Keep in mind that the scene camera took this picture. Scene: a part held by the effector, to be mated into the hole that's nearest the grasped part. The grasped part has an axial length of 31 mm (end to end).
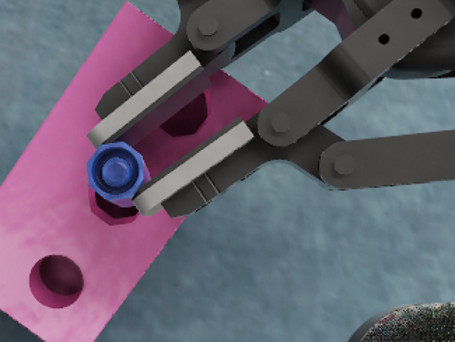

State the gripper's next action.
Tilt the part's back end 3.4 deg right and 10.9 deg down in the image, pivoting on its leading end. Shift the part 4.5 mm left and 5.5 mm down in the image. Then slide it straight in.
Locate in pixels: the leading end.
(127, 183)
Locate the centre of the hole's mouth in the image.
(117, 196)
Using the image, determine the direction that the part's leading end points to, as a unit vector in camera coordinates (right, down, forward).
[0.14, 0.07, 0.99]
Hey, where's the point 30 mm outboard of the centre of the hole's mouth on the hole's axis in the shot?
(109, 206)
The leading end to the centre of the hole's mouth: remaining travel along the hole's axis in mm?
Unclear when looking along the axis: probably 1 to 23 mm. A side view would settle it.
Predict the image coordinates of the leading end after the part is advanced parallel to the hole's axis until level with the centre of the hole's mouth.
(130, 180)
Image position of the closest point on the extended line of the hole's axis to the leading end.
(114, 200)
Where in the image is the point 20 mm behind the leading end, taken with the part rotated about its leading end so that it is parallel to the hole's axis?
(123, 188)
